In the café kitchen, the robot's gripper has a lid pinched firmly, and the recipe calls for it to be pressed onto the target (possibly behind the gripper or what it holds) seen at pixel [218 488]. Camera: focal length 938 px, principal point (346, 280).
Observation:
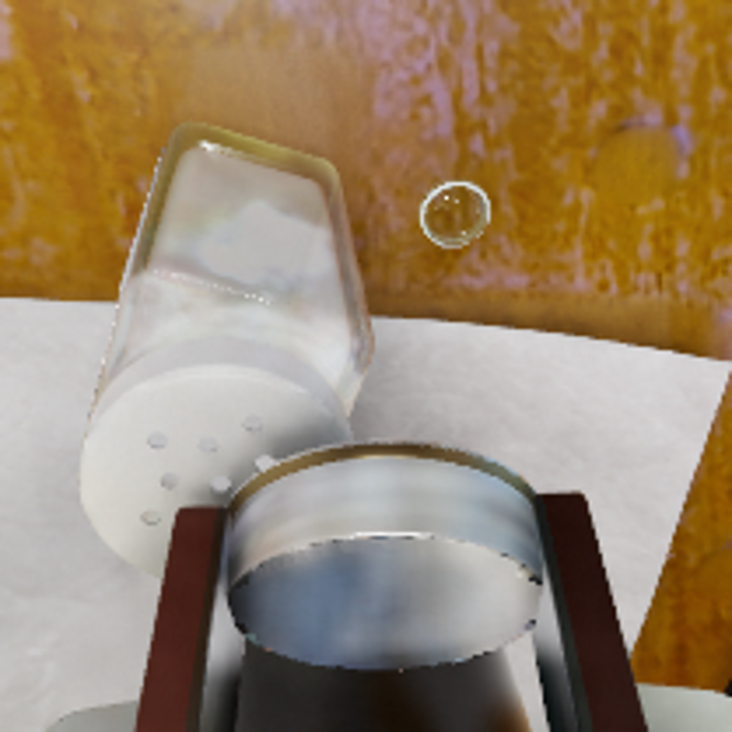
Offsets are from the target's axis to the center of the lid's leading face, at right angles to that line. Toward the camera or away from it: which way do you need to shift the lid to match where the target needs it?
Toward
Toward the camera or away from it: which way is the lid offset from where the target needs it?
Away
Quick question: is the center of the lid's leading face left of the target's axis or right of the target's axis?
Right
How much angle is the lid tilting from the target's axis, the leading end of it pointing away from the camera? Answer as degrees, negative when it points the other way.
-21
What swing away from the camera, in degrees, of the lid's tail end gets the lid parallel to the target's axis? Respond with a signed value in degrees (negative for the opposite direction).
-21
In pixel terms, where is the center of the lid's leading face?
(383, 523)
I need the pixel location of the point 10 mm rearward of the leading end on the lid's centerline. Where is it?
(385, 593)
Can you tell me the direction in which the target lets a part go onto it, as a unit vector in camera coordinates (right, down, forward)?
[-0.08, -0.44, 0.89]
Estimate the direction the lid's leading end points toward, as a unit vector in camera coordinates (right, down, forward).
[-0.01, -0.74, 0.68]
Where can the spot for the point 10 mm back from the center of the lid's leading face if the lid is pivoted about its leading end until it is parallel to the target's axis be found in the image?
(392, 575)
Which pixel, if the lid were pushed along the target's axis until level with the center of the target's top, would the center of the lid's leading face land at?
(376, 483)
